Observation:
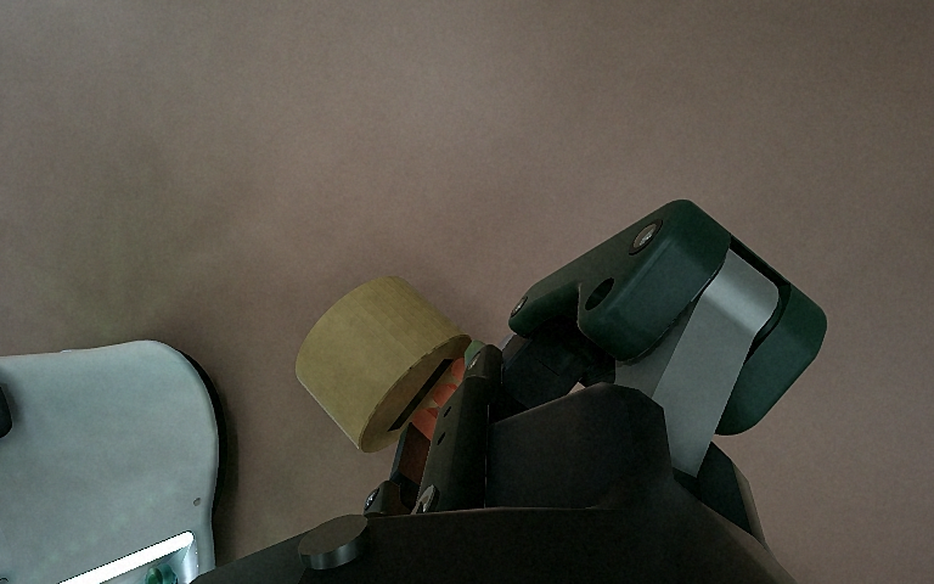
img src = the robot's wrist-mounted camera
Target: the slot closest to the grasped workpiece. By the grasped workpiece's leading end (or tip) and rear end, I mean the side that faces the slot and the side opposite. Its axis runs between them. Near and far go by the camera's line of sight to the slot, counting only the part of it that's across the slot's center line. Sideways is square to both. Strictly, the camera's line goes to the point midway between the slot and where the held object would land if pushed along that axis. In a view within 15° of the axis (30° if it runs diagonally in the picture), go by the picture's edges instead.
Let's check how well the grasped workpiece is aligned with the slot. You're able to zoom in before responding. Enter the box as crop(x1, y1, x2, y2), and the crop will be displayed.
crop(370, 290, 530, 450)
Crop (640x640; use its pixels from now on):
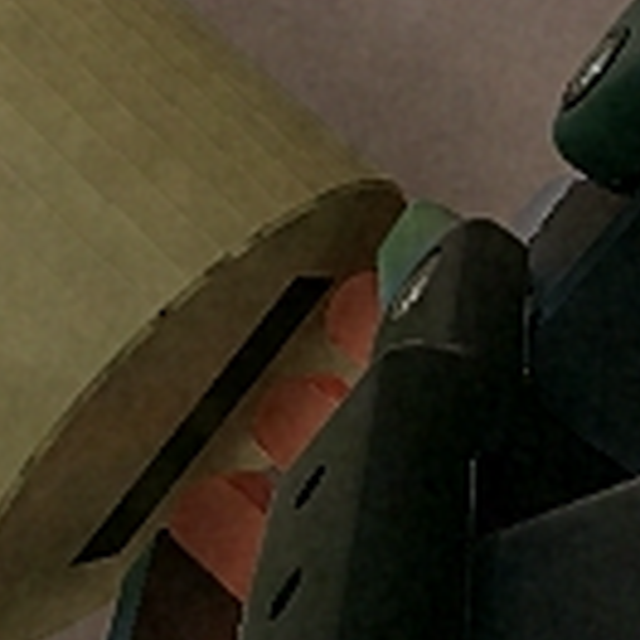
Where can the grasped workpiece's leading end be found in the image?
x=274, y=388
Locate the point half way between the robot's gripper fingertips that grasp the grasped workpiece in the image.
x=351, y=457
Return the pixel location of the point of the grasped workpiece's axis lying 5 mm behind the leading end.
x=312, y=425
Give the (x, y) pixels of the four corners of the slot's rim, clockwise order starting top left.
x=296, y=276, x=335, y=278, x=119, y=554, x=68, y=567
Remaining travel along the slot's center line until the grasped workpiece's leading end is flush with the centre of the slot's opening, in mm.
3 mm
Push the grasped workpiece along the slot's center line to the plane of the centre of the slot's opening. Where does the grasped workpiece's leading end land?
x=253, y=369
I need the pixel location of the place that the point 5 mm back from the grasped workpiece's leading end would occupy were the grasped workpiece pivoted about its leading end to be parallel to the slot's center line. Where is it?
x=312, y=426
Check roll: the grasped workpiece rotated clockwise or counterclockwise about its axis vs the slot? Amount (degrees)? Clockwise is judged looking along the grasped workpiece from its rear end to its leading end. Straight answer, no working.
1 degree clockwise
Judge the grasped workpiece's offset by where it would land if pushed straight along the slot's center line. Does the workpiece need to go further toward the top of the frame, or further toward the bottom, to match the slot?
Further toward the bottom
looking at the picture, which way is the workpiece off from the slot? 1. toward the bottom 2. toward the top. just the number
2
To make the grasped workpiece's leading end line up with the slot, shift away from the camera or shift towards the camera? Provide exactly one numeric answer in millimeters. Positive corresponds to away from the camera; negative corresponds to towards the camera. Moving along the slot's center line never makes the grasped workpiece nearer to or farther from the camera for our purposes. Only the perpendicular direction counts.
0
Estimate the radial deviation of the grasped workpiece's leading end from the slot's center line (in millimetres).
6
